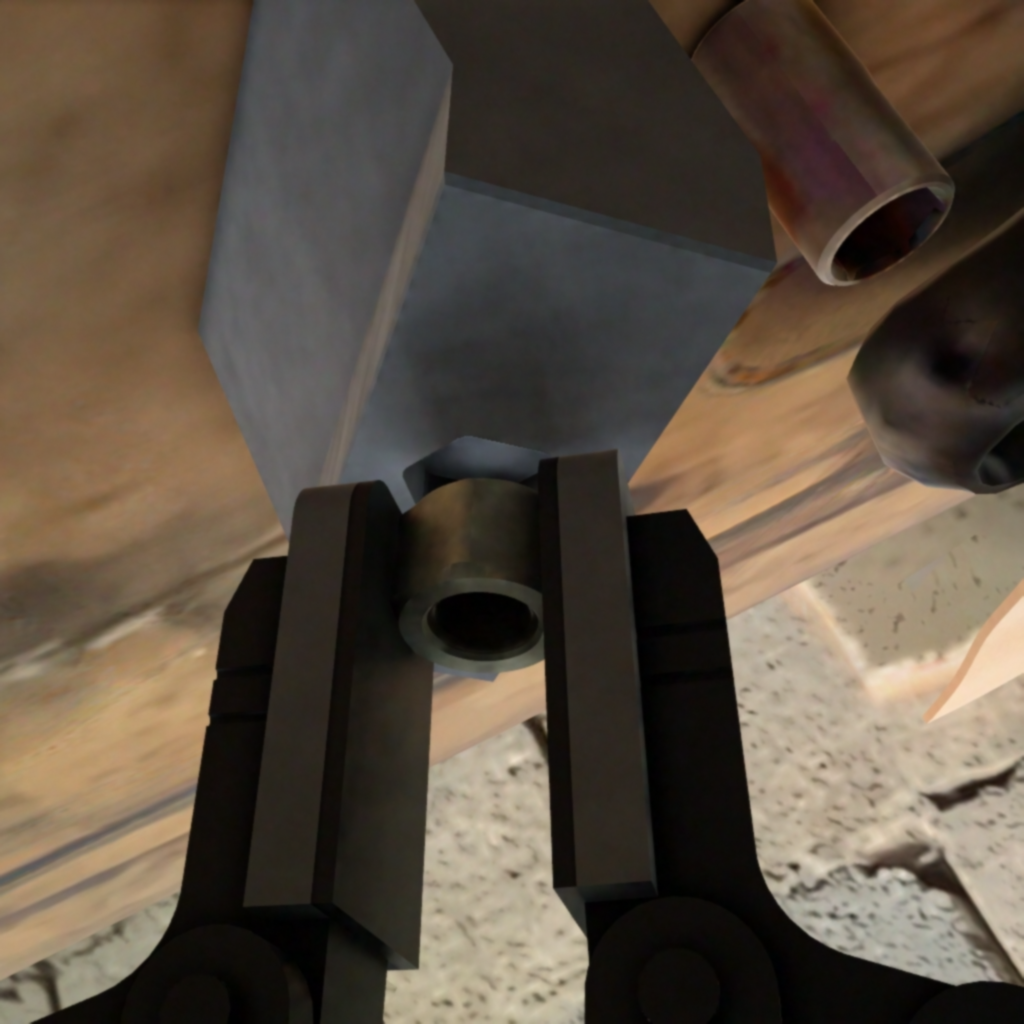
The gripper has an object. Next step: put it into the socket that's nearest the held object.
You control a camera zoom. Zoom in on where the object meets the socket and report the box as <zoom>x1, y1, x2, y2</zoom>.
<zoom>280, 160, 850, 730</zoom>
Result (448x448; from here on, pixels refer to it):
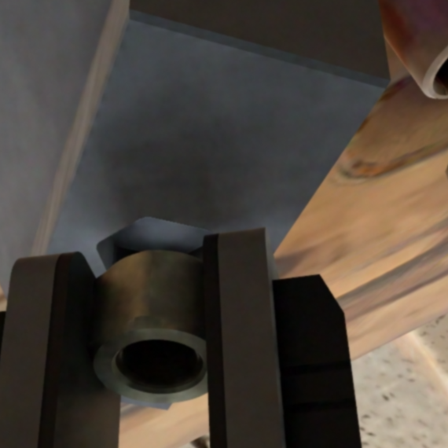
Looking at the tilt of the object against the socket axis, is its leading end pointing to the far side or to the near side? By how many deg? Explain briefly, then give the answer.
If it were straight, the object would be seen about 55° from end-on
It's seen about 51° from end-on
Its back end leans 55 - 51 = 4° to the near side, so its leading end points to the far side
=> far side, 4°
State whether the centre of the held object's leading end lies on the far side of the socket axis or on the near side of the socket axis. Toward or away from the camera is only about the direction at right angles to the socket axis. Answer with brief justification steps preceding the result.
Leading end at (163, 291), socket at (161, 258)
Gap along the axis ≈ 11.0 mm
Pushed straight in, it lands at (165, 219)
Its miss has a component of 39.8 px to the near side
Scale that way ≈ 4.75 px/mm
Offset = 39.8 / 4.75 = 8.4 mm
=> near side
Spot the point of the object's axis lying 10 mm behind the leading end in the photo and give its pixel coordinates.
(159, 360)
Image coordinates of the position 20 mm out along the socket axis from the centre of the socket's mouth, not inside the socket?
(155, 392)
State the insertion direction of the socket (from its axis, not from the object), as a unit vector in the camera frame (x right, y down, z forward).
[0.02, -0.81, 0.58]
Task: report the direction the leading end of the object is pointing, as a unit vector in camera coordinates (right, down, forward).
[0.03, -0.76, 0.64]
